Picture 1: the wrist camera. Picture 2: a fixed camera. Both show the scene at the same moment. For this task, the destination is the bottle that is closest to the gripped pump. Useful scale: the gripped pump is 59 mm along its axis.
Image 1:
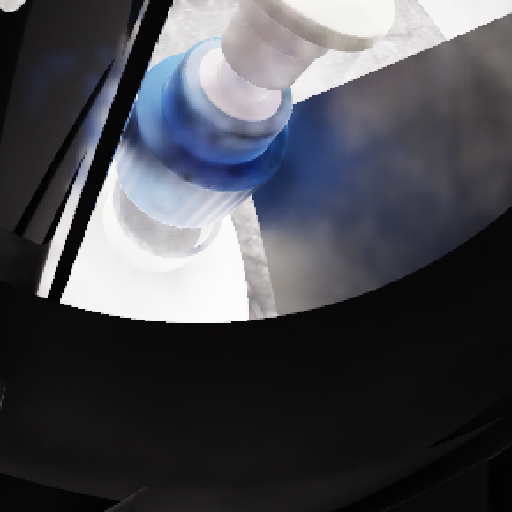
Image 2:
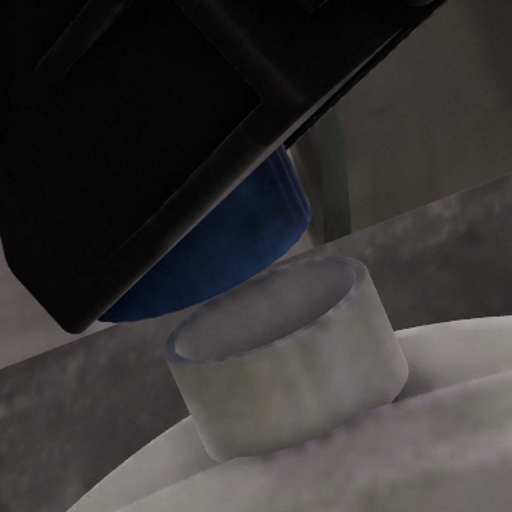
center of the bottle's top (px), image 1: (170, 202)
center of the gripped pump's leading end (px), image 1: (182, 163)
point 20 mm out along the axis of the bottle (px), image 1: (200, 165)
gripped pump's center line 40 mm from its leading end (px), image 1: (264, 49)
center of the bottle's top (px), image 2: (264, 309)
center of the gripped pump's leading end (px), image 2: (197, 262)
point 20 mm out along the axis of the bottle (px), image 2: (200, 162)
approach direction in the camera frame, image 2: [0.38, 0.85, 0.36]
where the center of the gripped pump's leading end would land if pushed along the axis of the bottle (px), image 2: (221, 316)
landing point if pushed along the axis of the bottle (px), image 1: (172, 177)

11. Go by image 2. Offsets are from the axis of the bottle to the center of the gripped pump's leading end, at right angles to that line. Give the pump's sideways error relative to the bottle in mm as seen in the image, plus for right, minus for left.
-5.0 mm

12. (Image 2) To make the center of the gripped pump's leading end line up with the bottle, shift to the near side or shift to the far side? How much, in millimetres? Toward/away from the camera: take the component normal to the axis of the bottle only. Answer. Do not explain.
near side, 3.8 mm

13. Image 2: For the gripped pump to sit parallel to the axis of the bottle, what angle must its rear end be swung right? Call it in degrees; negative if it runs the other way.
0
